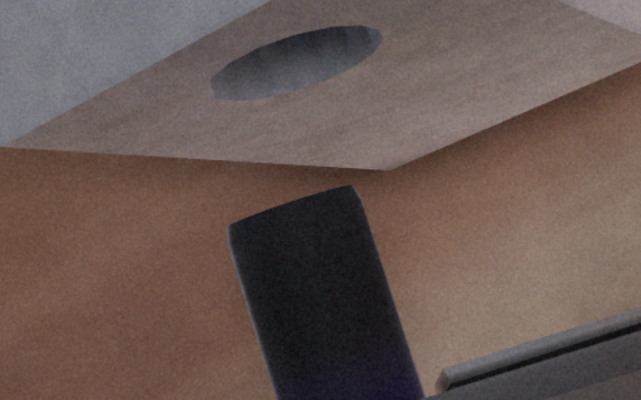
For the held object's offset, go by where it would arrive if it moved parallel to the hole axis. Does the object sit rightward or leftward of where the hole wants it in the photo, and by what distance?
Leftward, 4.7 mm

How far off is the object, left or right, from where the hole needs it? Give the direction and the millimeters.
4.7 mm left

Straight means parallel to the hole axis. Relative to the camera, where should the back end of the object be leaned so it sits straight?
Toward the camera

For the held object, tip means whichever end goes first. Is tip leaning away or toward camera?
toward

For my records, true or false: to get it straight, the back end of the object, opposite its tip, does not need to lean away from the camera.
True
